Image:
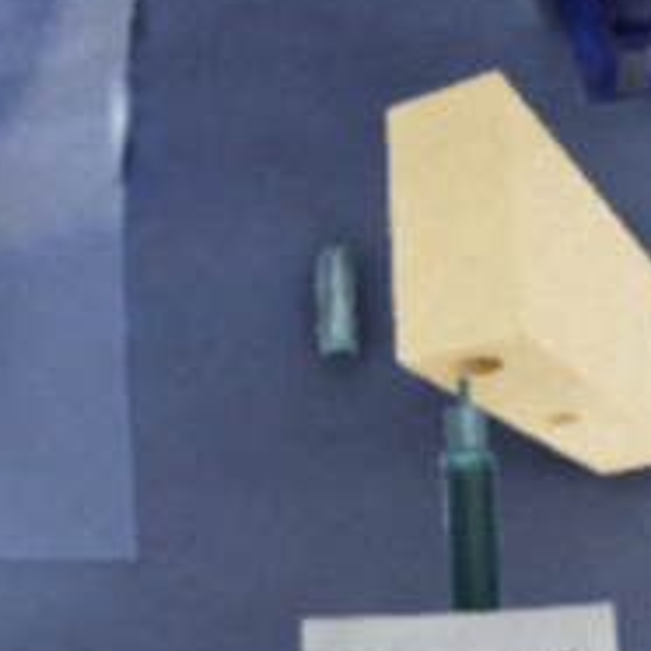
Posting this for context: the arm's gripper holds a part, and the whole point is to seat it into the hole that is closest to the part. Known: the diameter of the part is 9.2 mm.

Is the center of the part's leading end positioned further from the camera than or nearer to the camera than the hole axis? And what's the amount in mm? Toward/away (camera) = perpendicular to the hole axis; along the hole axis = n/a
nearer, 3 mm

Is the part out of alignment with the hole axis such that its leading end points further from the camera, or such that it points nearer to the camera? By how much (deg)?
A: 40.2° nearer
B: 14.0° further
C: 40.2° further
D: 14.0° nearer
D

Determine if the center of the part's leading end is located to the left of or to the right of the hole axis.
left

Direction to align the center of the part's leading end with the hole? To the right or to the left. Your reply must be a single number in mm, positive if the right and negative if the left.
3
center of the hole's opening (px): (476, 366)
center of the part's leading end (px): (462, 376)
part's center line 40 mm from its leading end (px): (476, 596)
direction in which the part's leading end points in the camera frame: [-0.06, -0.98, 0.21]
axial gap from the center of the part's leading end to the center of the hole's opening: 3 mm
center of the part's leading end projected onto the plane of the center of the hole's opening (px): (461, 361)
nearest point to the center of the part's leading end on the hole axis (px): (477, 380)
